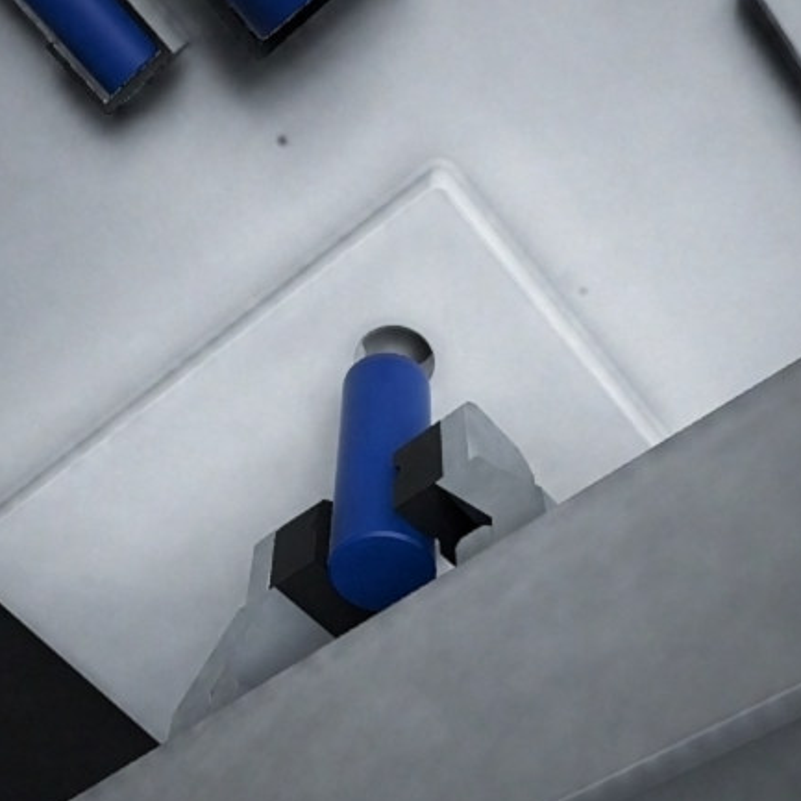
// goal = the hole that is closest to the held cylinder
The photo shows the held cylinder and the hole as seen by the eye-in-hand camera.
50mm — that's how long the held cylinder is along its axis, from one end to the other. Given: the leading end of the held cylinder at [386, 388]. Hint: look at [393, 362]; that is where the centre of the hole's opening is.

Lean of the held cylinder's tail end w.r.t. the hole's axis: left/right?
right

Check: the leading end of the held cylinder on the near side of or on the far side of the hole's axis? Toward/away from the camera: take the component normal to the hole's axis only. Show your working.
Leading end at [386, 388], hole at [393, 362]
Gap along the axis ≈ 27.4 mm
Pushed straight in, it lands at [397, 328]
Its miss has a component of 34.4 px to the near side
Scale that way ≈ 4.37 px/mm
Offset = 34.4 / 4.37 = 7.9 mm
Final answer: near side

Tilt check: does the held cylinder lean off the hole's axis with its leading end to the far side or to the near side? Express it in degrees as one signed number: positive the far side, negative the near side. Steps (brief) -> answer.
If it were straight, the held cylinder would be seen about 27° from end-on
It's seen about 34° from end-on
Its tail end leans 34 - 27 = 7° to the far side, so its leading end points to the near side
Final answer: -7

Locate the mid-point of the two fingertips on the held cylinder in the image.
[390, 492]

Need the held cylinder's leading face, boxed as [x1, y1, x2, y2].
[342, 351, 430, 424]

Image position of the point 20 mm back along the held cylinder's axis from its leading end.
[384, 453]

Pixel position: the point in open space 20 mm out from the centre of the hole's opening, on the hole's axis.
[386, 407]

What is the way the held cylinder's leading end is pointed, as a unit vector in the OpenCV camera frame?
[0.03, -0.59, 0.81]

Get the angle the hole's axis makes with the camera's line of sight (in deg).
26°

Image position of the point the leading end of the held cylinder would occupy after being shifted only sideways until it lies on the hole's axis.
[383, 425]

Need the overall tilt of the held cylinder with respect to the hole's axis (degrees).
8°
